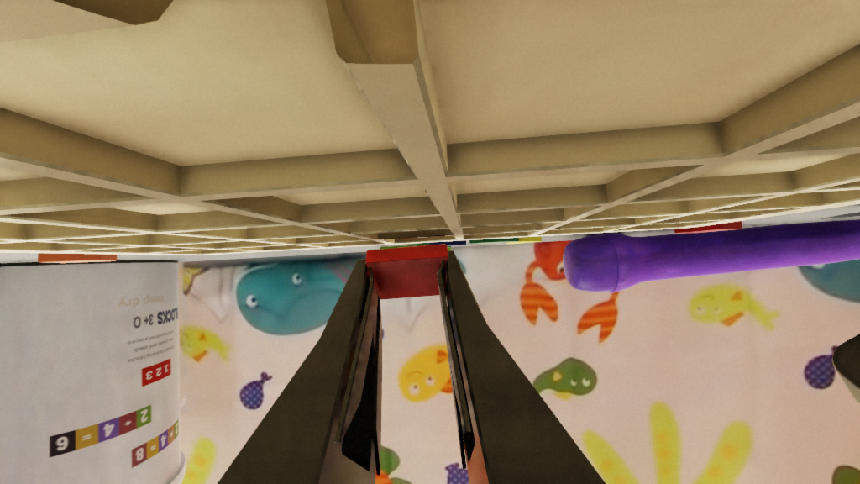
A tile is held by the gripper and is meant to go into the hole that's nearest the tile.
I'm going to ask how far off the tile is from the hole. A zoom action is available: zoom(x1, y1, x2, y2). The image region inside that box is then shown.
zoom(290, 180, 490, 380)
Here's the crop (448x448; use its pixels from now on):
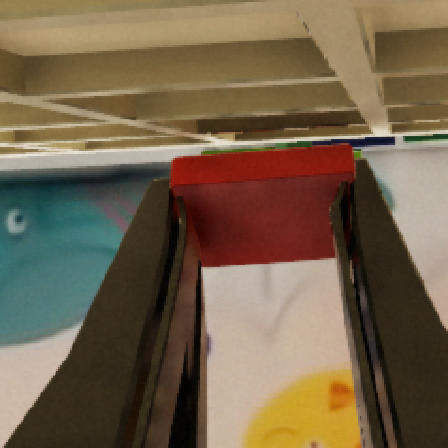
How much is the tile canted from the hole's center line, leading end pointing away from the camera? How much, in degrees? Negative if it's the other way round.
32
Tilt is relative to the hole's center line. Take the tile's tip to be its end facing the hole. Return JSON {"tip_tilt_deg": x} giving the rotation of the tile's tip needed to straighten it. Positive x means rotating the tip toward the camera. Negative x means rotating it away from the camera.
{"tip_tilt_deg": 32}
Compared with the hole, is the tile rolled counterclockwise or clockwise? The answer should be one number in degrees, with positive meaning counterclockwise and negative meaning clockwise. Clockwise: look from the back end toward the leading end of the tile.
-4
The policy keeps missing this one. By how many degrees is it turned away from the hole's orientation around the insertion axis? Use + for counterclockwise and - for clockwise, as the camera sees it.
-4°
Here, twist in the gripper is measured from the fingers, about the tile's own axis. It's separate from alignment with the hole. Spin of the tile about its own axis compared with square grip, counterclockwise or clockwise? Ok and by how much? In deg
1° counterclockwise
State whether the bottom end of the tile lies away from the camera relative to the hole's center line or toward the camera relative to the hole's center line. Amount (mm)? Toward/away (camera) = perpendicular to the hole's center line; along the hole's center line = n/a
Hard to tell from this view: probably between 7 mm away and 22 mm away. I'd look again from closer, or from another side.
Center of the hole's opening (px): (266, 123)
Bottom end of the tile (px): (270, 196)
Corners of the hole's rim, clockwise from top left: (144, 122), (357, 109), (366, 123), (196, 133)
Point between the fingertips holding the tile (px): (270, 205)
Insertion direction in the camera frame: [-0.05, -1.00, 0.05]
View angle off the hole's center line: 86°
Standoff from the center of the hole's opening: 10 mm
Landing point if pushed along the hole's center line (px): (267, 128)
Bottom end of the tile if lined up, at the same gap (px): (270, 197)
